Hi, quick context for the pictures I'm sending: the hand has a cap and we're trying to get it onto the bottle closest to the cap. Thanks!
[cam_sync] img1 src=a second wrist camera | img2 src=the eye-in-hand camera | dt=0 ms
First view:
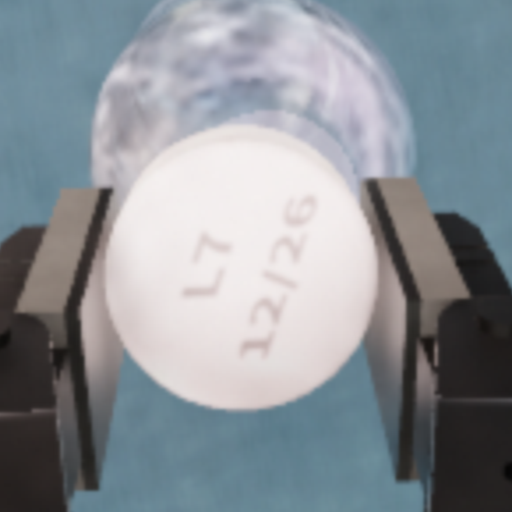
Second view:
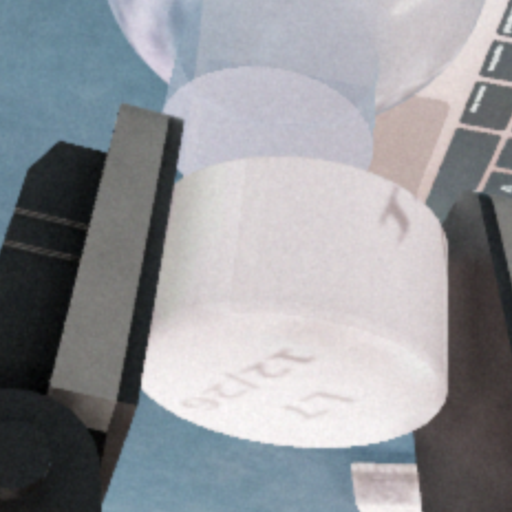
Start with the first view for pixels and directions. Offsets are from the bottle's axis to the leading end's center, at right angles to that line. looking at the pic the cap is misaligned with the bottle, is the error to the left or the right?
to the left
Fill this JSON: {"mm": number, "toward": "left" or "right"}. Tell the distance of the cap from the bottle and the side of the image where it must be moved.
{"mm": 4.7, "toward": "right"}
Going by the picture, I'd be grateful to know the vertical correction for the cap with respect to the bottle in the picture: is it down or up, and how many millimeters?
Up, 3.2 mm
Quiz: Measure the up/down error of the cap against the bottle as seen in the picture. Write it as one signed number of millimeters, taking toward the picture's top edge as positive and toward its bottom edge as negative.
-3.2 mm
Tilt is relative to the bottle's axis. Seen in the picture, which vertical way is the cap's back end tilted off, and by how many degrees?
Up, 4°
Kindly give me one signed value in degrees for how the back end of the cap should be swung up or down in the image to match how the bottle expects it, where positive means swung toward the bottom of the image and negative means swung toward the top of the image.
+4°
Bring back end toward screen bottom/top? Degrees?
Toward screen bottom, 4°
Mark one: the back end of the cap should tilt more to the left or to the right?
right
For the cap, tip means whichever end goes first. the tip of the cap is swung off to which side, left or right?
right
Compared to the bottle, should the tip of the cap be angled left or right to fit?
Left.
